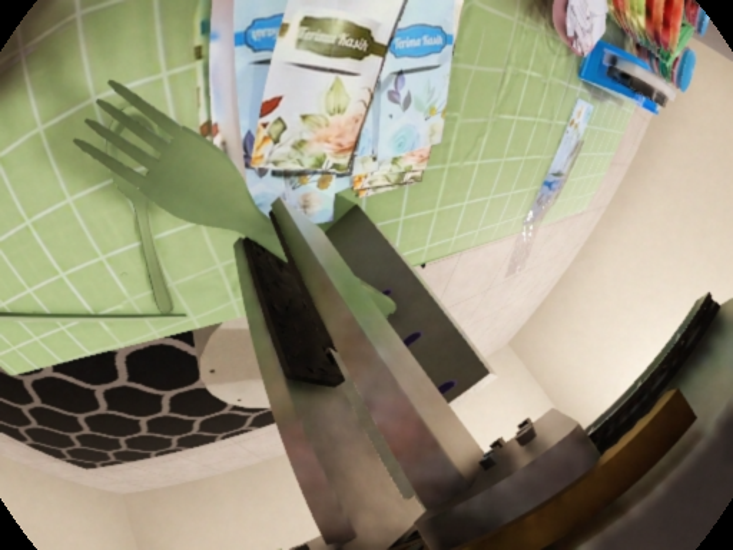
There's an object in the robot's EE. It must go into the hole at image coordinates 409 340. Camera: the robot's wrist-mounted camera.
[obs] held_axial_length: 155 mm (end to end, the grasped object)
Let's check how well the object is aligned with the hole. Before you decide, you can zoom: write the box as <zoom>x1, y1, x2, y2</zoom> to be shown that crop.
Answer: <zoom>310, 240, 460, 390</zoom>
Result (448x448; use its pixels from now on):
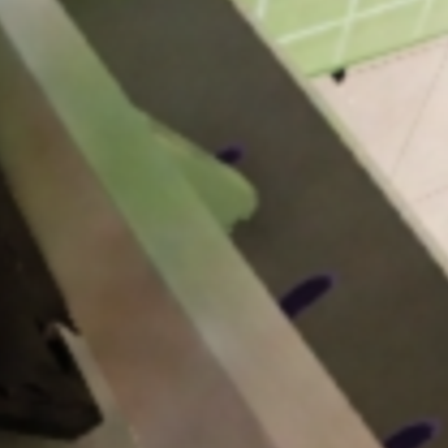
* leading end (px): (237, 221)
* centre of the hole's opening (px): (296, 301)
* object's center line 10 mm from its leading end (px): (211, 204)
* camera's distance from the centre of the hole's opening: 17.4 cm
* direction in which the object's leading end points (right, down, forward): [0.51, 0.39, 0.77]
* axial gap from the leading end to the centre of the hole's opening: 18.5 mm
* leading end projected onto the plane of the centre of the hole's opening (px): (275, 243)

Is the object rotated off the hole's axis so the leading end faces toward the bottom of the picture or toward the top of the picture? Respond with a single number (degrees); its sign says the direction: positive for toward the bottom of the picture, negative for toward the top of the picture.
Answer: 1.9

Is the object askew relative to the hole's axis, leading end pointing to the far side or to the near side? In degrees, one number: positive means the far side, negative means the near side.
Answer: -2.9

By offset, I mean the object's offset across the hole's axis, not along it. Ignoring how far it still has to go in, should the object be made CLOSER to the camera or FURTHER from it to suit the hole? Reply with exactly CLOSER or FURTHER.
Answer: CLOSER

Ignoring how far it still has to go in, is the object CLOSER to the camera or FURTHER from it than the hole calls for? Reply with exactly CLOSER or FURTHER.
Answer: FURTHER
